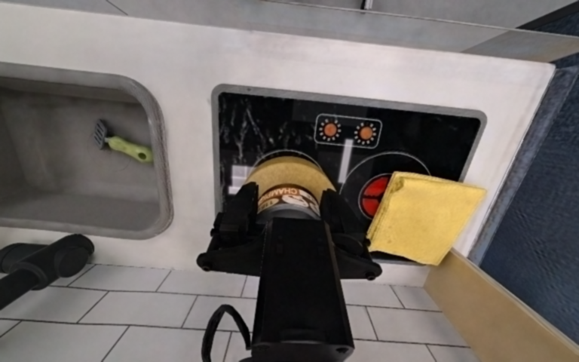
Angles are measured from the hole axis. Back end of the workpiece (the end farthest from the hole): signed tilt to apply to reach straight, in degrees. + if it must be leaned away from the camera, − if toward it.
-8.0°
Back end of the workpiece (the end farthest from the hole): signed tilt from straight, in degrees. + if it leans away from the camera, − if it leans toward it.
8.0°
